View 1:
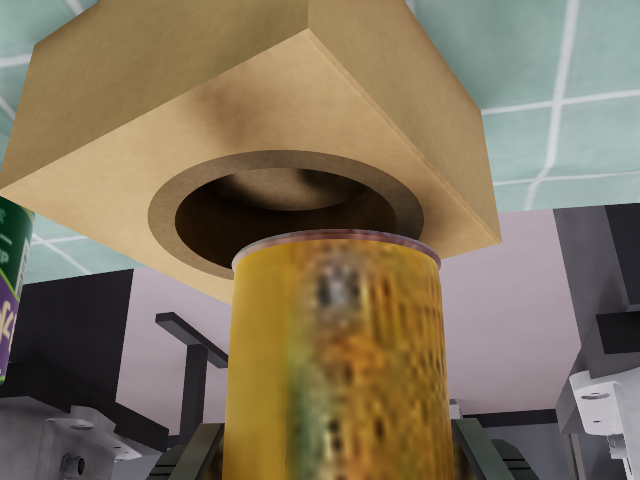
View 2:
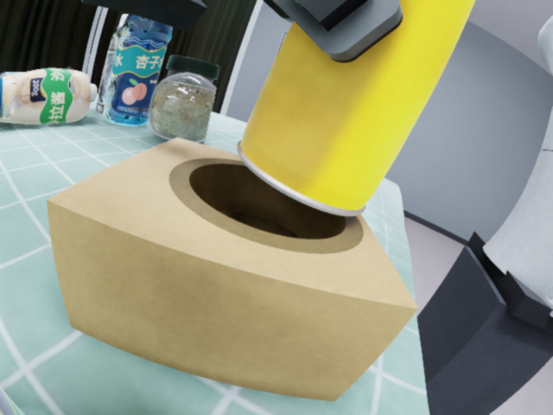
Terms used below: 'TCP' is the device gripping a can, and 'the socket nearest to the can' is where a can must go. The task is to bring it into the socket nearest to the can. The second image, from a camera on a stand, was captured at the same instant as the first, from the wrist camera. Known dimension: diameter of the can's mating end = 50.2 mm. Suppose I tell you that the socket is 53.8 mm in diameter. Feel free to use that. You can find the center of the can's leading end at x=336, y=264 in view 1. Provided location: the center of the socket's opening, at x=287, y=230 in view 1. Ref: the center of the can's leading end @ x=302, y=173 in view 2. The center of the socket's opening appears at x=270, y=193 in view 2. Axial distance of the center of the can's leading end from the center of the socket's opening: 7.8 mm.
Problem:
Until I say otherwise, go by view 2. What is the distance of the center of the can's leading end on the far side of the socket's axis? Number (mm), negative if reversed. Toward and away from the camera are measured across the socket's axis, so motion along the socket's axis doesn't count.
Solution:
9

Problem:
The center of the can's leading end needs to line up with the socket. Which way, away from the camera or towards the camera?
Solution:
Towards

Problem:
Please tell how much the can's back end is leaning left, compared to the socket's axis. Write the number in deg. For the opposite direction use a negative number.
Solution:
-7.1

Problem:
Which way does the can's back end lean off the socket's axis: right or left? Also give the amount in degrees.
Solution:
Right, 7.1 deg

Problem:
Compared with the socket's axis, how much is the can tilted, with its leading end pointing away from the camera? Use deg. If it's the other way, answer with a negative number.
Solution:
4.4
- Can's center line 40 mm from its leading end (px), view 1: x=337, y=436
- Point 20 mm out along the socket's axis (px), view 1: x=285, y=306
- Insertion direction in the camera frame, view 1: [-0.01, -0.88, 0.47]
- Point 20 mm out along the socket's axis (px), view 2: x=289, y=136
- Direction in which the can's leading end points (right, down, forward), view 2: [-0.41, 0.80, 0.44]
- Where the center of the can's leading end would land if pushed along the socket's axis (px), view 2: x=295, y=193
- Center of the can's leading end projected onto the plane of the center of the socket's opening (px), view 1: x=335, y=236

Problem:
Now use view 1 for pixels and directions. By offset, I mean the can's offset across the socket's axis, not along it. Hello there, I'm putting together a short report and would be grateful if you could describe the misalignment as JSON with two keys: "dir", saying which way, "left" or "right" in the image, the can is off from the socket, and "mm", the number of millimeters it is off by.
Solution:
{"dir": "right", "mm": 12}
